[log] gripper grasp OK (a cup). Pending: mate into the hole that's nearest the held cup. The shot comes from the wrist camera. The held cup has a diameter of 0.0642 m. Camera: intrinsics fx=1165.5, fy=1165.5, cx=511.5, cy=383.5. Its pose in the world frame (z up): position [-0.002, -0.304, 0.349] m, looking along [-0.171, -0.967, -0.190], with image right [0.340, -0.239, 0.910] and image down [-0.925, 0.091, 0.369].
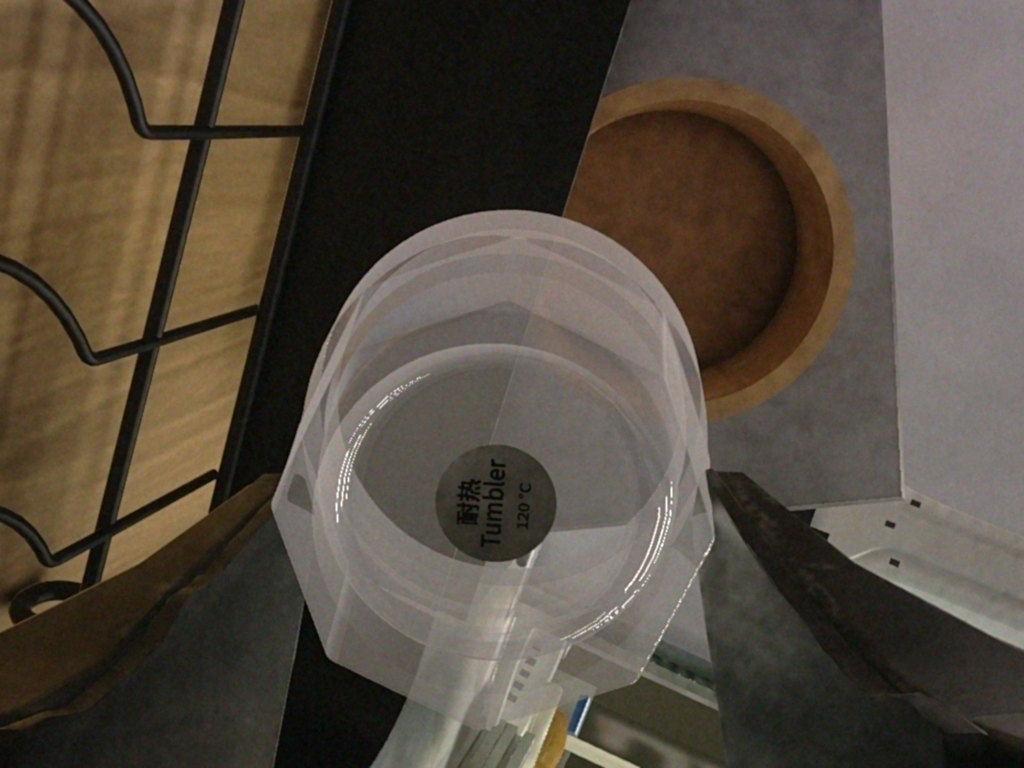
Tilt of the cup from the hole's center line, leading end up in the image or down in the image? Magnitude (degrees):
down, 1 degree

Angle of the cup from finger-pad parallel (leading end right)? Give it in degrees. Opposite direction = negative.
1

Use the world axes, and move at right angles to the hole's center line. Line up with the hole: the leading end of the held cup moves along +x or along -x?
+x

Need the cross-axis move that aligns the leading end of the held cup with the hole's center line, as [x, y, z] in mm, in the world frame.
[31.7, -5.7, 25.0]

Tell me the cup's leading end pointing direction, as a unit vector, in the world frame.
[-0.01, -0.97, -0.23]

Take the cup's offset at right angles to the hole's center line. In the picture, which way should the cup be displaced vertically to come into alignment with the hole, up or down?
Up

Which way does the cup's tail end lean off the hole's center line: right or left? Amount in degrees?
right, 1 degree
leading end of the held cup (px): (509, 402)
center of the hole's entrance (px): (680, 255)
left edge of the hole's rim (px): (529, 254)
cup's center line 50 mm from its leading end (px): (500, 472)
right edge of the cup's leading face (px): (700, 403)
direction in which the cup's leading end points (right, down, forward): [0.02, -0.16, 0.99]
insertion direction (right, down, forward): [0.03, -0.17, 0.98]

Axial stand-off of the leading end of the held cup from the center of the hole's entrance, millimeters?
Can't tell exactly from nearly end-on: about 55 to 81 mm. A look from the side would help.
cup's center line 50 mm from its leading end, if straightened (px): (496, 476)
